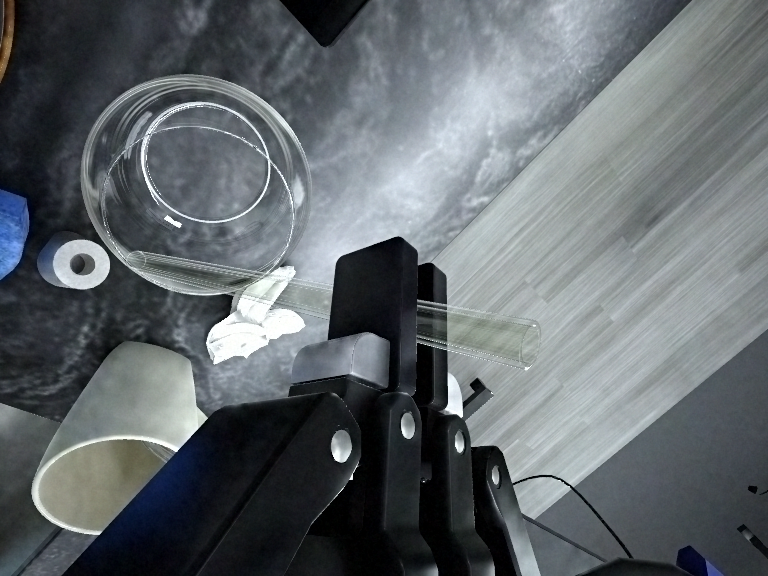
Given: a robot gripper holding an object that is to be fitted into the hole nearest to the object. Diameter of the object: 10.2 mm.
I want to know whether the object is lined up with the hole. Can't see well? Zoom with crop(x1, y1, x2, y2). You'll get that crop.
crop(50, 160, 220, 330)
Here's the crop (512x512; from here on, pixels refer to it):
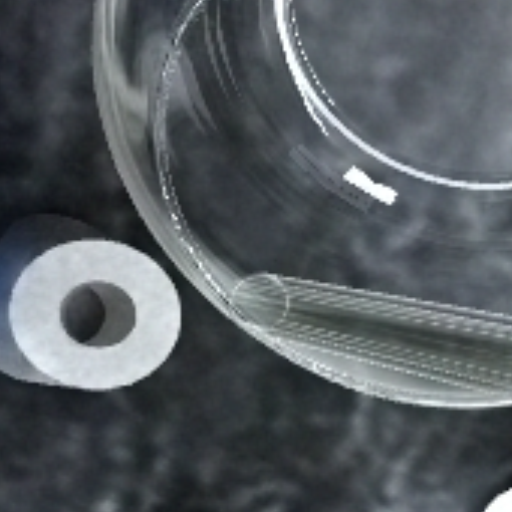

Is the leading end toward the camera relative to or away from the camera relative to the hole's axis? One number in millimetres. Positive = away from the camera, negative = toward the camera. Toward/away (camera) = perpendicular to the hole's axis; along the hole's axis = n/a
0

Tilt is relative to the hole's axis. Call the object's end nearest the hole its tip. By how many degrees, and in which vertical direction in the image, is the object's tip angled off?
4° up

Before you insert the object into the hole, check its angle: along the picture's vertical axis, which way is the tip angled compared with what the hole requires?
Up

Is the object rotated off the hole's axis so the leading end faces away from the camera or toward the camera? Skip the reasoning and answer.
Away

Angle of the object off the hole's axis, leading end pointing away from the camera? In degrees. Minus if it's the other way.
+3

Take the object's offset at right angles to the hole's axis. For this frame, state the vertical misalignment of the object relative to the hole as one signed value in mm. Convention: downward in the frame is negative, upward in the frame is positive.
+3 mm

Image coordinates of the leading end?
[259, 303]

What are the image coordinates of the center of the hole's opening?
[98, 314]

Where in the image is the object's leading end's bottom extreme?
[257, 333]

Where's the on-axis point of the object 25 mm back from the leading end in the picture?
[319, 316]

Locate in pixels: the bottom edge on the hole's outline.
[98, 347]

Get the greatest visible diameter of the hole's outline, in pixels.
77 px

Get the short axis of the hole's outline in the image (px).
67 px

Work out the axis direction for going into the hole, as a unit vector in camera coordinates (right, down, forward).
[-0.78, -0.05, 0.63]

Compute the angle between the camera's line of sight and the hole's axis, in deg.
17°

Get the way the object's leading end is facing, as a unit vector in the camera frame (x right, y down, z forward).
[-0.74, -0.12, 0.66]

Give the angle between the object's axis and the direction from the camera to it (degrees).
20°

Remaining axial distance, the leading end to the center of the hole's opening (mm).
74 mm

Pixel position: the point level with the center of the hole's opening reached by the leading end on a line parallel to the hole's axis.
[101, 299]

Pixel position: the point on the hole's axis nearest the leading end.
[256, 321]
